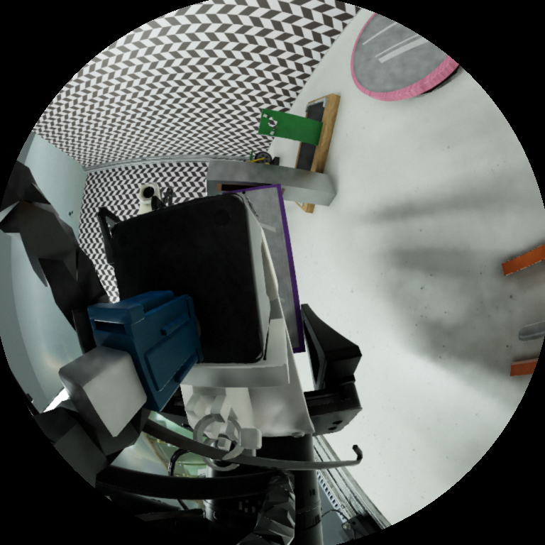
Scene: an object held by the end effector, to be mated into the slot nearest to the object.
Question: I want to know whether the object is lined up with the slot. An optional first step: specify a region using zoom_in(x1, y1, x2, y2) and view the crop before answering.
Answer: zoom_in(180, 150, 280, 250)
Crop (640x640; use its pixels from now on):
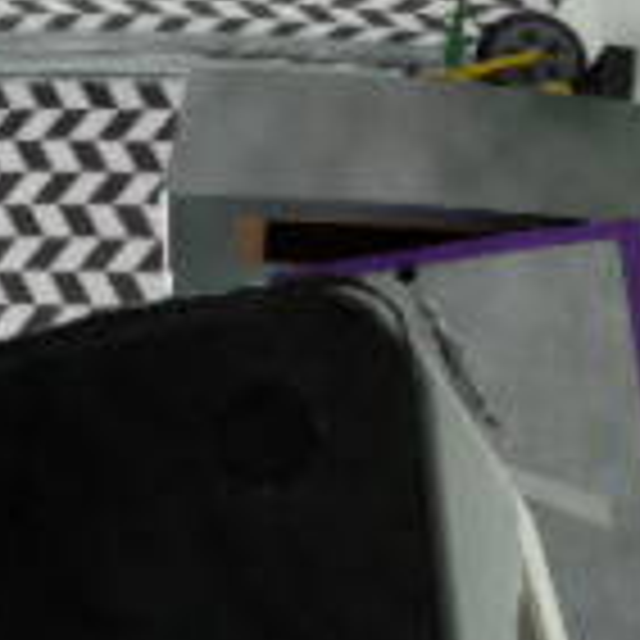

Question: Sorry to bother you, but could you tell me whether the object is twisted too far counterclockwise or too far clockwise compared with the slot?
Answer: Counterclockwise

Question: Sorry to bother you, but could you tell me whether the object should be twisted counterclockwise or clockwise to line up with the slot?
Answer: Clockwise

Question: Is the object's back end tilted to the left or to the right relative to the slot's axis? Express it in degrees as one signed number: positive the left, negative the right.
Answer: -1

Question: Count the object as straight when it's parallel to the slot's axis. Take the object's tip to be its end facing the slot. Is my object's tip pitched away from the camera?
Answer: No.

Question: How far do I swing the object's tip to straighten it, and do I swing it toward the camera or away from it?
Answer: 5°, away from the camera

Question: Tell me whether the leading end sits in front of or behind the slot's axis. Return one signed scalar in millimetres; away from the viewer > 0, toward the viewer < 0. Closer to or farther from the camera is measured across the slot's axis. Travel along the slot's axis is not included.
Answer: -2
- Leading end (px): x=454, y=257
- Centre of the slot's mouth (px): x=453, y=251
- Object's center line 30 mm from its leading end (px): x=462, y=383
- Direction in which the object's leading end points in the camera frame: [-0.11, -0.95, 0.30]
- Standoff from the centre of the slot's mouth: 4 mm
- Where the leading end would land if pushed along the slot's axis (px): x=453, y=242
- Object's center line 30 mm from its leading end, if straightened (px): x=459, y=374
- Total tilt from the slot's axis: 5 degrees
